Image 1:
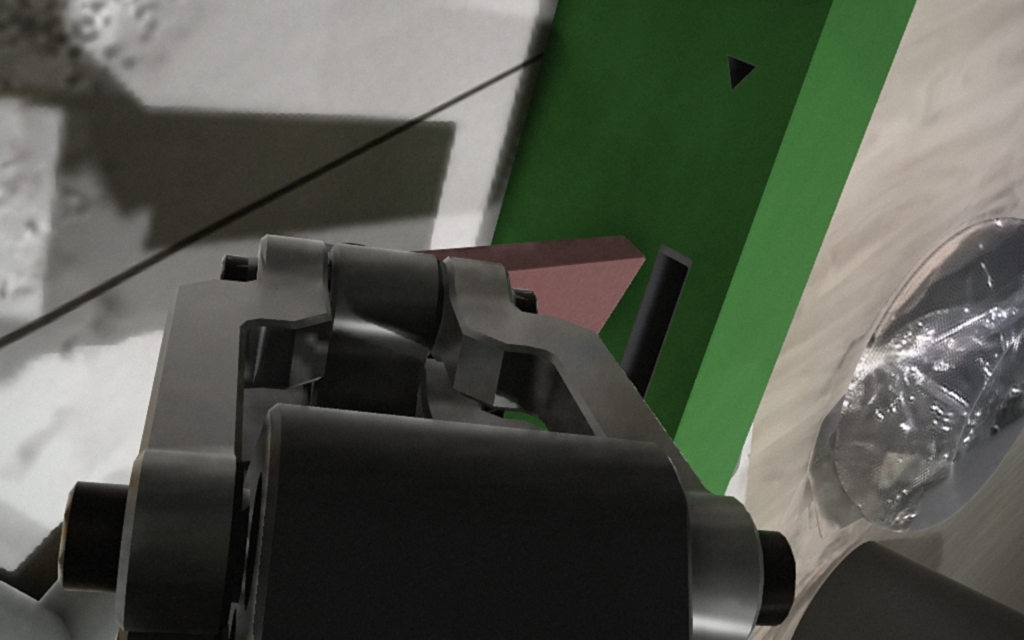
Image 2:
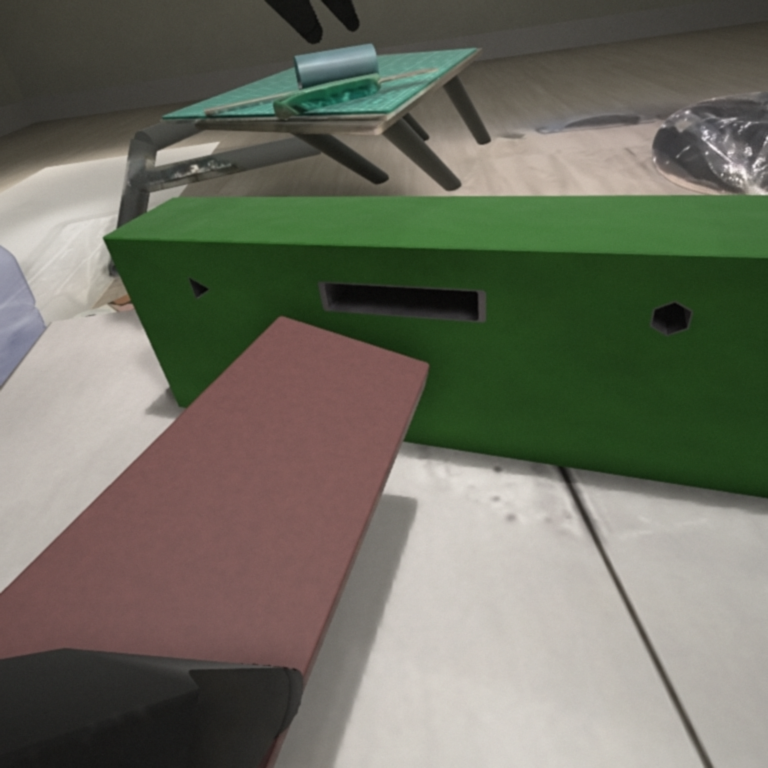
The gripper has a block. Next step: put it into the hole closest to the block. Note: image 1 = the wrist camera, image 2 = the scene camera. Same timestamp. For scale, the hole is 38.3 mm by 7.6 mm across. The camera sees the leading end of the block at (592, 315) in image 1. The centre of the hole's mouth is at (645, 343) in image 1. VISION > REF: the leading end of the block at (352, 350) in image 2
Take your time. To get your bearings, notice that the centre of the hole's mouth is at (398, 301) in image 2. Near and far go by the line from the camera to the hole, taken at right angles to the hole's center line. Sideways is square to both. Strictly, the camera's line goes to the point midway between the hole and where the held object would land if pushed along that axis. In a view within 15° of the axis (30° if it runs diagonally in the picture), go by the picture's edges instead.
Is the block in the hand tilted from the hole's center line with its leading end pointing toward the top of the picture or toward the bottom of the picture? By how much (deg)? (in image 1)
0 degrees

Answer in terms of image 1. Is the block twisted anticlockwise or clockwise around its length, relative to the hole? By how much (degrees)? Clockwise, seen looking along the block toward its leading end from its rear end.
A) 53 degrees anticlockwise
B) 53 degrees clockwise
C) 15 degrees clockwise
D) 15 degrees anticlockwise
C

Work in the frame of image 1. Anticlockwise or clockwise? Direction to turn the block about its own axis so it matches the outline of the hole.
Anticlockwise

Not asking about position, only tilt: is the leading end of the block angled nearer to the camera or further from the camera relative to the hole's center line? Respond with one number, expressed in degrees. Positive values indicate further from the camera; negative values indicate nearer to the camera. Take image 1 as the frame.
0
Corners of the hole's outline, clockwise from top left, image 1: (659, 251), (689, 267), (632, 431), (605, 414)
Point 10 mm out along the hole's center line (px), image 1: (616, 349)
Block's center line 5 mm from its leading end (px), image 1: (576, 318)
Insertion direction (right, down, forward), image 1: [0.66, -0.12, 0.74]
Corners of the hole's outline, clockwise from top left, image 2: (323, 282), (478, 291), (478, 320), (329, 309)
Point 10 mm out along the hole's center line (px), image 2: (385, 322)
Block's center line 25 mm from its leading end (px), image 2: (304, 421)
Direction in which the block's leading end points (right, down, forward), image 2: [0.33, -0.60, 0.73]
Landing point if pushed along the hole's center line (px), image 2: (376, 314)
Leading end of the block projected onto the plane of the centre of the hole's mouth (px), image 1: (639, 306)

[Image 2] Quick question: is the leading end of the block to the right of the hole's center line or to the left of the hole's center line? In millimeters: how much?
Left, 2.8 mm

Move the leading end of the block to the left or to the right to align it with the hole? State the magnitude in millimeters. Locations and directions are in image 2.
Right, 2.8 mm
